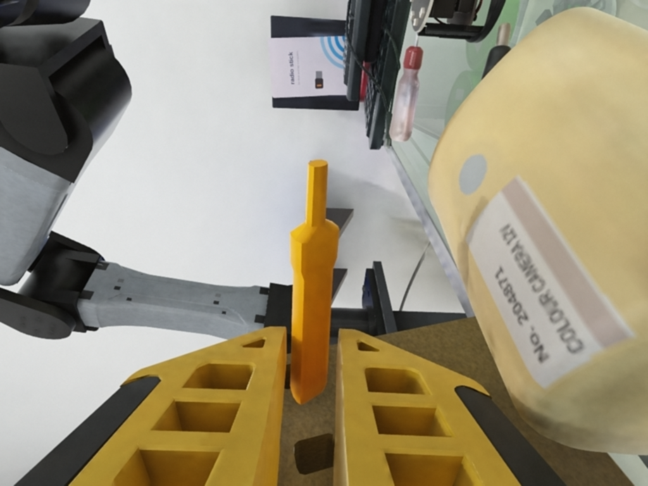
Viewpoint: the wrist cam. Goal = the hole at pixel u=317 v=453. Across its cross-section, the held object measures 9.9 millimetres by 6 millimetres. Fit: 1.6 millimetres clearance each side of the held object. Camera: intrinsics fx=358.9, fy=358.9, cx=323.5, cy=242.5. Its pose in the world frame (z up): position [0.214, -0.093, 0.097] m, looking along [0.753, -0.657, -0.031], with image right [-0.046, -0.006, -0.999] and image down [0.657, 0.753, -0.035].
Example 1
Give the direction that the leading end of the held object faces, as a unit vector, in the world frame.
[0.98, 0.21, 0.00]
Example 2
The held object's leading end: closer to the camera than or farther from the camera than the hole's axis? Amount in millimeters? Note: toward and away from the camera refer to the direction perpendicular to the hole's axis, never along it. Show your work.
Leading end at (308, 391), hole at (317, 453)
Gap along the axis ≈ 16.5 mm
Pushed straight in, it lands at (307, 420)
Its miss has a component of 32.4 px farther from the camera
Scale that way ≈ 3.44 px/mm
Offset = 32.4 / 3.44 = 9.4 mm
So: Farther, 9.4 mm
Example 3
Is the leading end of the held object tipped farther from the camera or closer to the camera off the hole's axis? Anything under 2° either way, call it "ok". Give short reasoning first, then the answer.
If it were straight, the held object would be seen about 30° from end-on
It's seen about 31° from end-on
Its back end leans 31 - 30 = 1° farther from the camera, so its leading end points closer to the camera
So: ok
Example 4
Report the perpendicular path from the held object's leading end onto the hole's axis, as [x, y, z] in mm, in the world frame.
[-1.9, 9.3, -3.2]
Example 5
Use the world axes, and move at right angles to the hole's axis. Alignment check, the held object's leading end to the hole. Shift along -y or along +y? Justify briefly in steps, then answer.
Move right ≈ 3.5 mm, along [-0.01, 0.03, -1.00]
Move farther from the camera ≈ -9.4 mm, along [0.20, -0.98, -0.04]
y: 3.5 × 0.03 + -9.4 × -0.98 = 9.3 mm
So: +y
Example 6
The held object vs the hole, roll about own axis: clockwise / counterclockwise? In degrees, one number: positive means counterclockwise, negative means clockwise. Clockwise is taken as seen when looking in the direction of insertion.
21
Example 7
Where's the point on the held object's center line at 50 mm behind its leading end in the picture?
(313, 252)
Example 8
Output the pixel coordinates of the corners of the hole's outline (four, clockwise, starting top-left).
(291, 442), (334, 431), (343, 463), (298, 476)
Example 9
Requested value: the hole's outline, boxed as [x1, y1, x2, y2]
[291, 431, 343, 476]
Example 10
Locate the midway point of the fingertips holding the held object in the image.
(312, 339)
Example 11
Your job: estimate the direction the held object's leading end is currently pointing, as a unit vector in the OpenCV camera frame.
[-0.05, 0.80, 0.60]
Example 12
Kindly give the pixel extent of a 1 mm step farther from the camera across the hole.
3.7
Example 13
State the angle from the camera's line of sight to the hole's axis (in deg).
22°
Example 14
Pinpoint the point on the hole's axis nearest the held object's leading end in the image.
(319, 425)
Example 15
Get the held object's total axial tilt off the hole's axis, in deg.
1°
